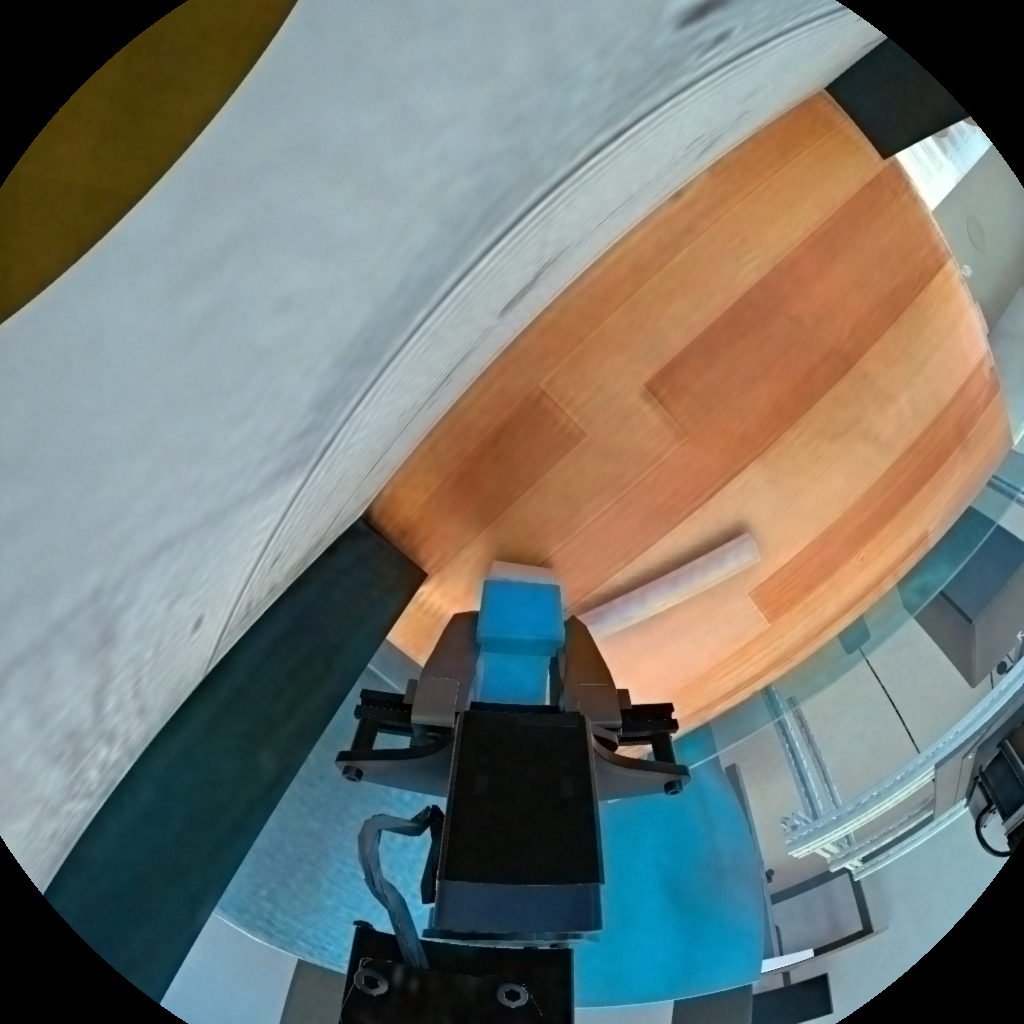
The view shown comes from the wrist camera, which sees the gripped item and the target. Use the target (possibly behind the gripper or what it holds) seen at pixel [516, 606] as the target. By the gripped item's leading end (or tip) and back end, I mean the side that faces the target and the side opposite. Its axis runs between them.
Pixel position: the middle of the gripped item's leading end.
(515, 635)
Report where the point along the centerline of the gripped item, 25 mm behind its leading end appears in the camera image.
(514, 682)
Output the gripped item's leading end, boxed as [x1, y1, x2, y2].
[479, 576, 560, 681]
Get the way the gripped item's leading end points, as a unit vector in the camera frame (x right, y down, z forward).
[0.03, -0.48, 0.88]
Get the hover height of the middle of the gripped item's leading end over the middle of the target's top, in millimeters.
23.2 mm
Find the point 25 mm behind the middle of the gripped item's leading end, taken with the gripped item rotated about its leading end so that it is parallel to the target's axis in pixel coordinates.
(508, 677)
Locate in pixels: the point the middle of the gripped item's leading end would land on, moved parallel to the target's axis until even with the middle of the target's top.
(521, 603)
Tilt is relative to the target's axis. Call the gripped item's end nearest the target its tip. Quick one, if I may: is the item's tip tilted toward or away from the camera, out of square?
Toward
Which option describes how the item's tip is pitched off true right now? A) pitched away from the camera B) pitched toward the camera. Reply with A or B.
B
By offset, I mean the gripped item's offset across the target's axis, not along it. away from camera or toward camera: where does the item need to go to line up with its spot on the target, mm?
away from camera, 2.1 mm
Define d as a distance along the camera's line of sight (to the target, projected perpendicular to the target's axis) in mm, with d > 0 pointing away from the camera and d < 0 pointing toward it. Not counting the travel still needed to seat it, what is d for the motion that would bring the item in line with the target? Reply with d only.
2.1
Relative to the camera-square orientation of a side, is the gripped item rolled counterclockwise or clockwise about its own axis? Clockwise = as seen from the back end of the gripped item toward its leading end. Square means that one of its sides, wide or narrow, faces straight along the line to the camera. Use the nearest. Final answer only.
Clockwise
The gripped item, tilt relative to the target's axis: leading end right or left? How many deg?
Left, 5.9°
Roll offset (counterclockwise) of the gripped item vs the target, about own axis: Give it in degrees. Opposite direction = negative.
0.0
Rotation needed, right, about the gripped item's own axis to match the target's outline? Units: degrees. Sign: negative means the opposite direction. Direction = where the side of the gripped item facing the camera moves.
0.0
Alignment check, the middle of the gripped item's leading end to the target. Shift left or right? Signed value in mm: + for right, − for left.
-1.9
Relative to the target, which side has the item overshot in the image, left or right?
Right
